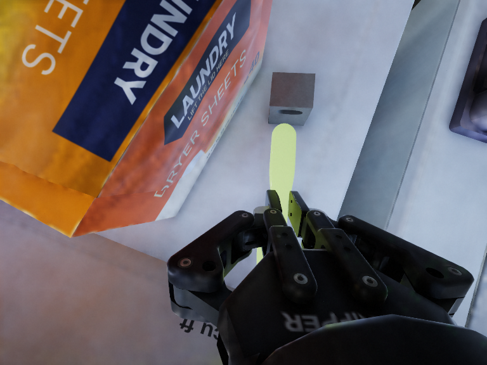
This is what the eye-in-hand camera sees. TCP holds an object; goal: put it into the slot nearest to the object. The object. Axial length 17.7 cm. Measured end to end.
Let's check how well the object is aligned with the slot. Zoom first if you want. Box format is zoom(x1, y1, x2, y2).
zoom(230, 90, 360, 220)
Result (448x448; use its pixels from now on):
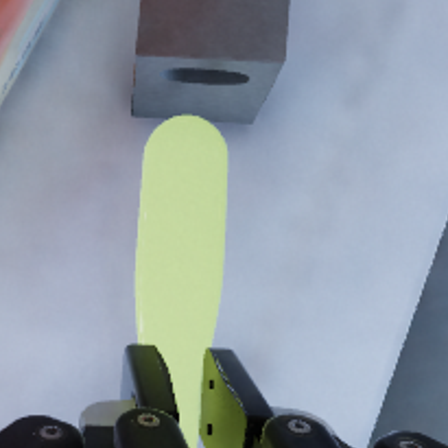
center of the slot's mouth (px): (204, 76)
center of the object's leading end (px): (188, 116)
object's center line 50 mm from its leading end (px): (173, 304)
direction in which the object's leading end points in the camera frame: [0.10, -0.99, 0.10]
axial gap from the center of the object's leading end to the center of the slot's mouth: 10.0 mm
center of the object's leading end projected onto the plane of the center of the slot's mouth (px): (191, 79)
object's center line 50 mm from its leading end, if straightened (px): (172, 304)

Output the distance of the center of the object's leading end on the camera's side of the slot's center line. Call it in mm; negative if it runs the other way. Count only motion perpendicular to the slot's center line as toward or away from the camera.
-1.7

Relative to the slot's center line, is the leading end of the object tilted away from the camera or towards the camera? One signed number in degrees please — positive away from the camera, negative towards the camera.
0

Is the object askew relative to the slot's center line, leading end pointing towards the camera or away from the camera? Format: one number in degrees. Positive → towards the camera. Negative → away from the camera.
0

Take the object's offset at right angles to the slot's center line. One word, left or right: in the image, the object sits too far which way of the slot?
left

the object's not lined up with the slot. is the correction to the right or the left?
to the right
